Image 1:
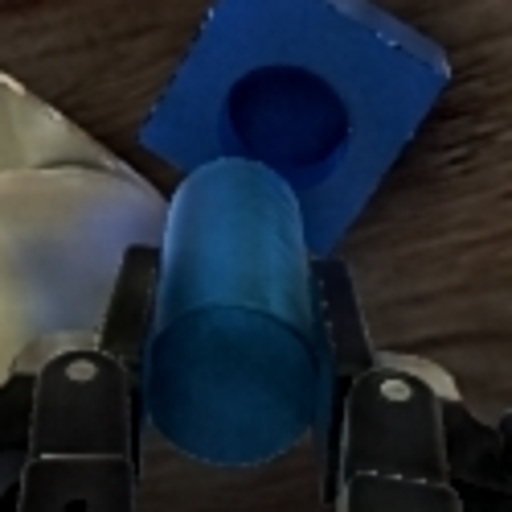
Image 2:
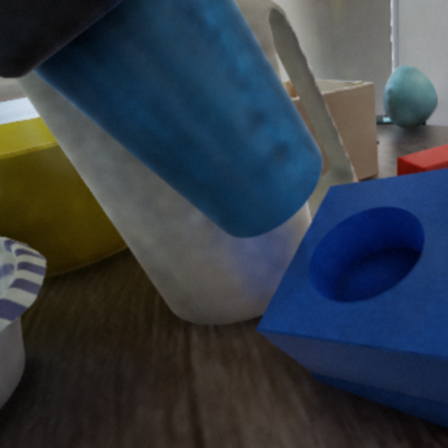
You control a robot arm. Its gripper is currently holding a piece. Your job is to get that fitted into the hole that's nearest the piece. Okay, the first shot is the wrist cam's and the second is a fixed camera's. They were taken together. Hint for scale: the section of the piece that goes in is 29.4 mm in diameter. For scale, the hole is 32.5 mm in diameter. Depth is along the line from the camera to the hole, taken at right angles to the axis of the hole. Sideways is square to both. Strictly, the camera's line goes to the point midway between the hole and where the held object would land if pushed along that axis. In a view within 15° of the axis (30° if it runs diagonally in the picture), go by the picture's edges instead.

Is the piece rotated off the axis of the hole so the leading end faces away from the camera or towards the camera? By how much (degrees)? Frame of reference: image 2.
away, 7.6 degrees
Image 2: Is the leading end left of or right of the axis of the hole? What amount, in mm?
left, 11 mm
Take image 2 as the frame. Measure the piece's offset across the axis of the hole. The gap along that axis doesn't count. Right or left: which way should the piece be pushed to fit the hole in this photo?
It should be pushed to the right.
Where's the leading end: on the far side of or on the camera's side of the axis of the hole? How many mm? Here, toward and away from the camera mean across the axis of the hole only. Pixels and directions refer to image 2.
far side, 11 mm
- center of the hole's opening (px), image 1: [282, 129]
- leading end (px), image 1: [234, 218]
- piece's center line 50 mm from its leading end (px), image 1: [231, 351]
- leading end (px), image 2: [268, 187]
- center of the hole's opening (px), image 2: [362, 250]
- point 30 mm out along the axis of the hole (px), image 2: [304, 145]
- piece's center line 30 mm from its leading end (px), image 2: [150, 46]
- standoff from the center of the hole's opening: 22 mm
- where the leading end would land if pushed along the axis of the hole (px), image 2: [314, 251]
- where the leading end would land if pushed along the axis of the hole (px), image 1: [248, 180]
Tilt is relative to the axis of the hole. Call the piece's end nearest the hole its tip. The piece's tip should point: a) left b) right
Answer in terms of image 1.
b
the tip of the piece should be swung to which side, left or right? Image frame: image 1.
right
